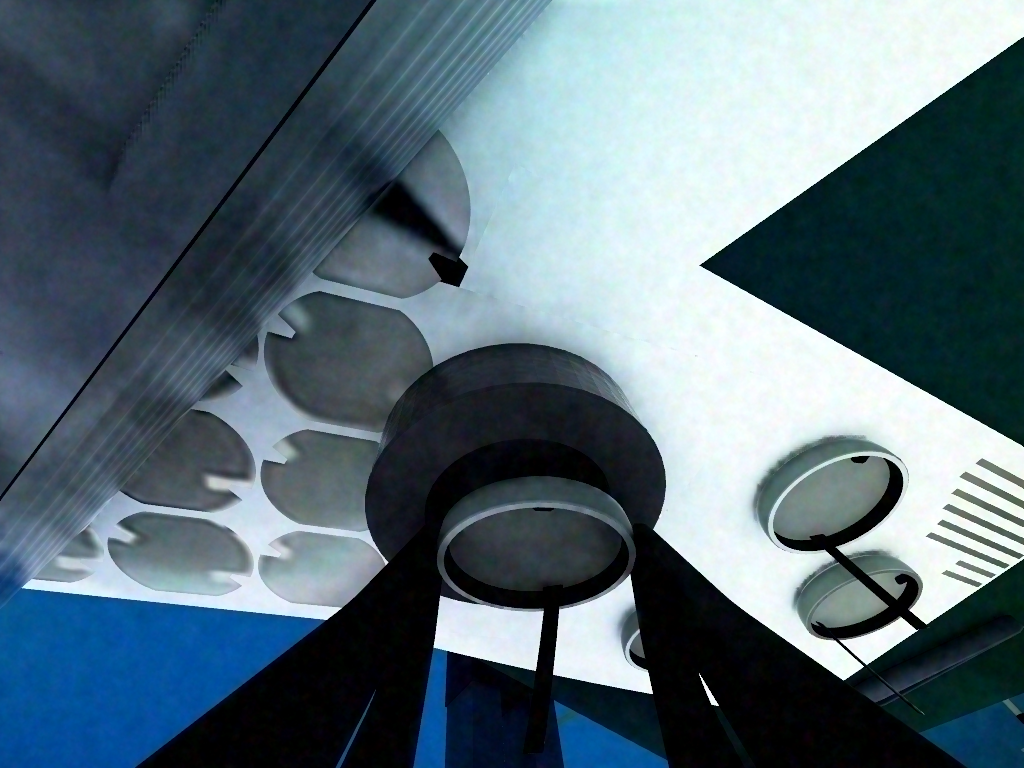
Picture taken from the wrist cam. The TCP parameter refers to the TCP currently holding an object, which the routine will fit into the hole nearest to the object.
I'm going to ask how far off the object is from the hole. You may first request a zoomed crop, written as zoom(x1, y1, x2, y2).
zoom(270, 238, 800, 768)
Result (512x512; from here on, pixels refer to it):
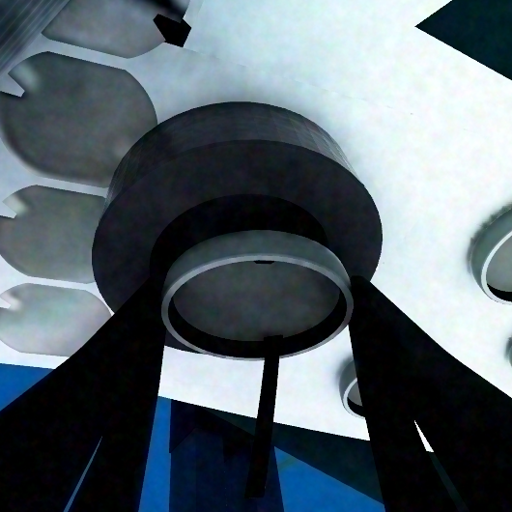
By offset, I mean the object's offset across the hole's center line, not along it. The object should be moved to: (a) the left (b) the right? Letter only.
a
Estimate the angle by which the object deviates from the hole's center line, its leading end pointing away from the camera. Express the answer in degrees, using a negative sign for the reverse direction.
-7.1
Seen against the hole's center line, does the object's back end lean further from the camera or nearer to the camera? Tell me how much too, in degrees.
Further, 7.1 degrees
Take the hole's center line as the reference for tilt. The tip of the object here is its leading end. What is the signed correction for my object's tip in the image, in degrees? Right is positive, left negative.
-5.5°
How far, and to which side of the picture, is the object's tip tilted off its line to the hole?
5.5° to the right
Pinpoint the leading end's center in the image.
(255, 283)
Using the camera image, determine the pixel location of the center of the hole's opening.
(241, 267)
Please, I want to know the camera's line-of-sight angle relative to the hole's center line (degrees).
46.7 degrees
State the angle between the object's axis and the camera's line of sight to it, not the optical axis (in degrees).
56.2 degrees
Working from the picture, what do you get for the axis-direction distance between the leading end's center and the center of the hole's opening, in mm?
6.1 mm
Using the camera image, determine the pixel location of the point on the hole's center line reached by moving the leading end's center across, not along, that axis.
(243, 284)
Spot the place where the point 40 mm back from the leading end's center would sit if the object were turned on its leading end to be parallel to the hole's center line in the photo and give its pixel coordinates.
(285, 458)
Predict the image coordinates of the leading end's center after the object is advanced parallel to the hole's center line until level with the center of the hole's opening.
(252, 266)
